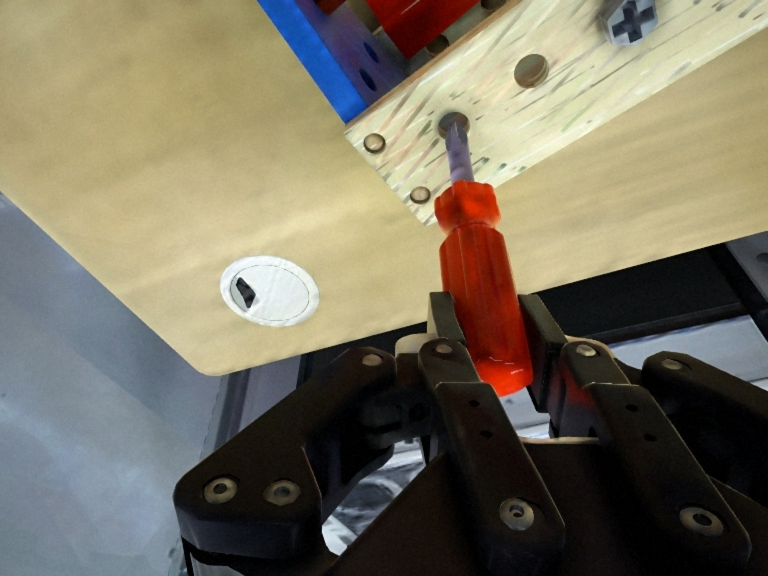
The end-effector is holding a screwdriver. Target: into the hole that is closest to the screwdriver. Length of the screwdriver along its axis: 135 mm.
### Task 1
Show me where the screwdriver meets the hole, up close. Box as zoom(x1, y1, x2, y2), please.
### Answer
zoom(410, 80, 510, 180)
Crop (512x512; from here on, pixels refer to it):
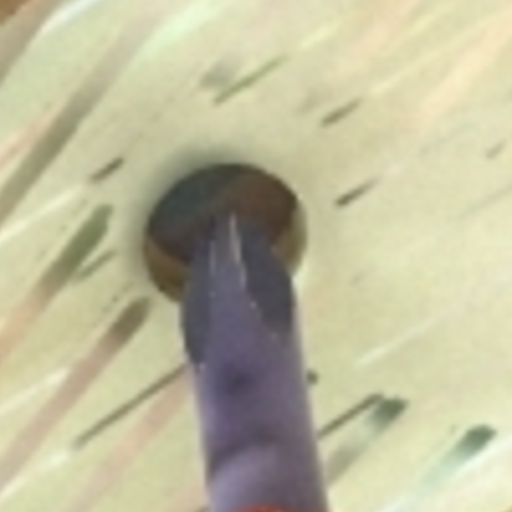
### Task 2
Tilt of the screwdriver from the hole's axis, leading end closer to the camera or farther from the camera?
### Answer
Closer
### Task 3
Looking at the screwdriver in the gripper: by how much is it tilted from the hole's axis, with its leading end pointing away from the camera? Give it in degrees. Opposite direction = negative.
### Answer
-5.6
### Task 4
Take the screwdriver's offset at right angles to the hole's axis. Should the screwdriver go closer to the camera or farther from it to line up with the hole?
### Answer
Farther
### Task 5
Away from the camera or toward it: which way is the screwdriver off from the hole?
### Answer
toward
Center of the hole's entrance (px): (226, 241)
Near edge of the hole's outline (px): (213, 166)
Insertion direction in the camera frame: [0.02, -0.69, 0.72]
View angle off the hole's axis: 27.3 deg
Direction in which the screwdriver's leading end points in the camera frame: [0.01, -0.76, 0.65]
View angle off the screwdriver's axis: 32.7 deg
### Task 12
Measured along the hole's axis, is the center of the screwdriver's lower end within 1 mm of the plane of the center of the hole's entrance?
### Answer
No
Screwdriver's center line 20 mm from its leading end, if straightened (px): (247, 343)
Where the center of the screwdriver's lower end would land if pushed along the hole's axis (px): (222, 206)
